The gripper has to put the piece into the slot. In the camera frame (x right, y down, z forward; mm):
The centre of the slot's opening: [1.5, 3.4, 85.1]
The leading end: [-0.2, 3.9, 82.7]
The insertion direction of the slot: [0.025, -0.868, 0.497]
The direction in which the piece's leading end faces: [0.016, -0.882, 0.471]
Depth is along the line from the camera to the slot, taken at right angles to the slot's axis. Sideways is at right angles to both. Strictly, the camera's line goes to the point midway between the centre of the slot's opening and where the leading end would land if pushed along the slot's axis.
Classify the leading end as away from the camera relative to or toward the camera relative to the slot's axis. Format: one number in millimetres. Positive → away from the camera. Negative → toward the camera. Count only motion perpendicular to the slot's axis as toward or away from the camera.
-2
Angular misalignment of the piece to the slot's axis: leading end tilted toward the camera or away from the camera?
Toward
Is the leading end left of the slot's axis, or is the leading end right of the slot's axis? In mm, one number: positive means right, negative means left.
-2
